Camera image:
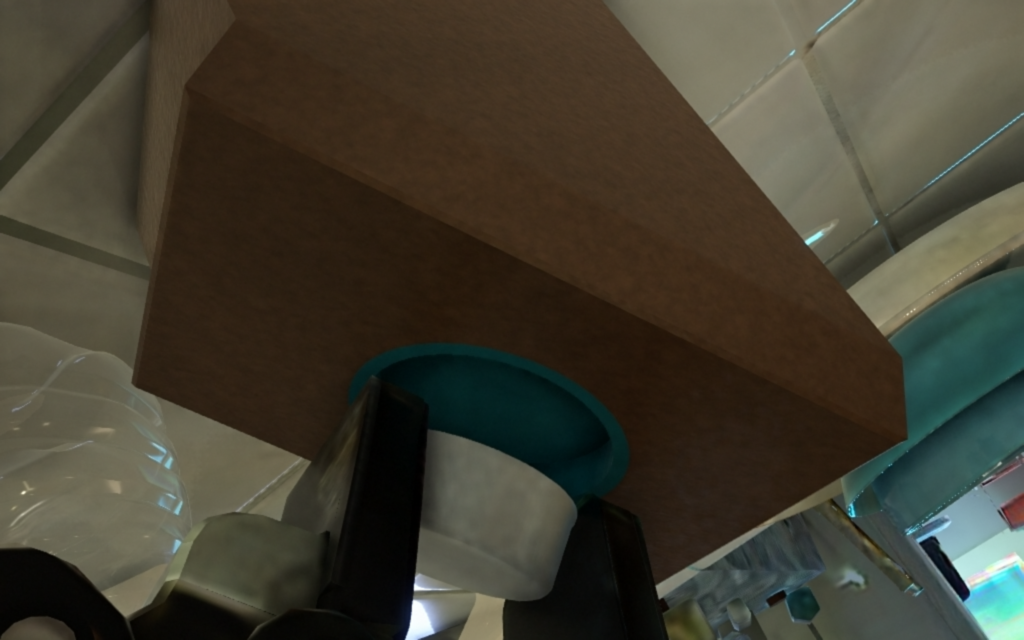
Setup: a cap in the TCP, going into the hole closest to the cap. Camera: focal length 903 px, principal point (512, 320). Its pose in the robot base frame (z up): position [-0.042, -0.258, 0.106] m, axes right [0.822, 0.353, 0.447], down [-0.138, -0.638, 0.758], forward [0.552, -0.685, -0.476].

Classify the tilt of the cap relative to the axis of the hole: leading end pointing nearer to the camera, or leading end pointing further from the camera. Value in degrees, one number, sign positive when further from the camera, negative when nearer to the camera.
-11
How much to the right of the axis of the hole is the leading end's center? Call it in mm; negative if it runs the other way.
0
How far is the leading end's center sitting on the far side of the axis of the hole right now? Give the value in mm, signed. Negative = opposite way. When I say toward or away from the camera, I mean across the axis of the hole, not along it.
3
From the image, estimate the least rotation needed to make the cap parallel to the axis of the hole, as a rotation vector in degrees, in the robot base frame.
[-9, 2, -7]
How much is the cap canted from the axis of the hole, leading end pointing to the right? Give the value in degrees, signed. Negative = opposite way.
4
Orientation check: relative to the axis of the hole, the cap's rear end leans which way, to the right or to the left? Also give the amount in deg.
4 degrees left
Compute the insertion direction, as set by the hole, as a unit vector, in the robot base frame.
[0.63, 0.12, -0.76]
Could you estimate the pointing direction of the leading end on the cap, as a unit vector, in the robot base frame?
[0.64, 0.32, -0.70]
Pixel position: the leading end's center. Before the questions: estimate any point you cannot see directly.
(471, 479)
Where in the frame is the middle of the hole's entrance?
(486, 435)
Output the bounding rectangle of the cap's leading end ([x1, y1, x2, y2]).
[368, 425, 577, 526]
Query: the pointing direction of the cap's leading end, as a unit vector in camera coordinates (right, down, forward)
[0.32, -0.82, 0.47]
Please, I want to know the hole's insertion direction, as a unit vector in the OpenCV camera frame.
[0.22, -0.74, 0.63]
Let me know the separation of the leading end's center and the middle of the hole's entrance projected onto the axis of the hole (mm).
5
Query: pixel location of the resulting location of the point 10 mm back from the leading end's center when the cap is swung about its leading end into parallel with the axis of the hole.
(451, 550)
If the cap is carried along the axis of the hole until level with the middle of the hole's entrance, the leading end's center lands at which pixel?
(481, 446)
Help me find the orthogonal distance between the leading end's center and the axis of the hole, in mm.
3
